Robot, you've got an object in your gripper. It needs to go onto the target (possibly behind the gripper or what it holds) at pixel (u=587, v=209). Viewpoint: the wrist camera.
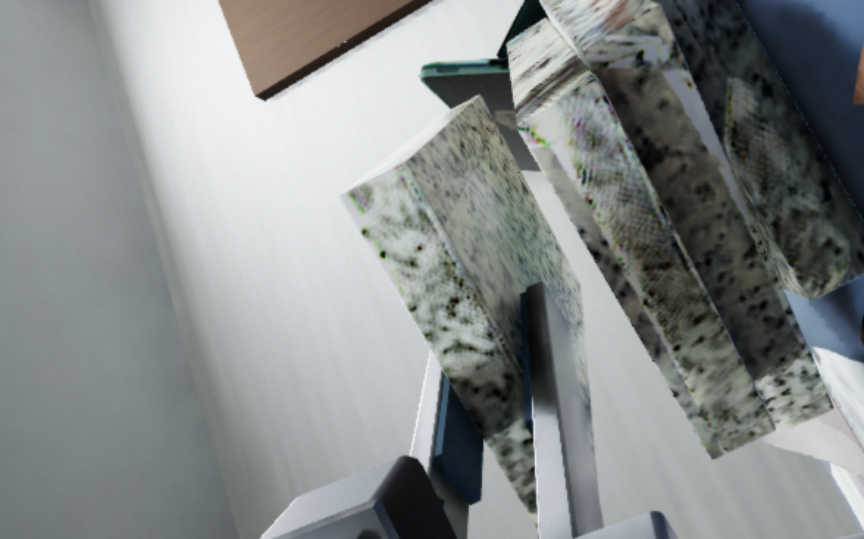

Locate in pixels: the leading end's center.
(525, 250)

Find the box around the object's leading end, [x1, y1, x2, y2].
[401, 91, 601, 506]

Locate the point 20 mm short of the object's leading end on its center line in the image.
(480, 271)

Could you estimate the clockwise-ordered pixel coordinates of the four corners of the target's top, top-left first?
(505, 43), (621, 250), (712, 463), (510, 118)

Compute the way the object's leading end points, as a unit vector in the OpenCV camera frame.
[0.89, -0.42, -0.17]

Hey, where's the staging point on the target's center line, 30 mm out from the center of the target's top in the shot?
(515, 247)

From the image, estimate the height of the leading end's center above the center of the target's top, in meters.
0.0287 m

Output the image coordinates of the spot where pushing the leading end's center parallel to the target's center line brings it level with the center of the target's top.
(592, 215)

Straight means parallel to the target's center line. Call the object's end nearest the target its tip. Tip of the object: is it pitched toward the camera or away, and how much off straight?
Toward, 2.1°

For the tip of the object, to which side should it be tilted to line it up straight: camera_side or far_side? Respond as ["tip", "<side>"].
["tip", "far_side"]

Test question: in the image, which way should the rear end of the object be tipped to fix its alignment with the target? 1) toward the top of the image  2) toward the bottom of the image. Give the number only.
2

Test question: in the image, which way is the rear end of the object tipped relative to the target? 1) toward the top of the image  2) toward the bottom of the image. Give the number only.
1

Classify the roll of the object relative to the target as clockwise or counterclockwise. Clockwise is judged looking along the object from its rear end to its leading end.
Counterclockwise

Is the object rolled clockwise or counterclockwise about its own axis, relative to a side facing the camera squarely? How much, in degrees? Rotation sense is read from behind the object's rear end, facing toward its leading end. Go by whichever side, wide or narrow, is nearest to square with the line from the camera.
Clockwise, 18.8°
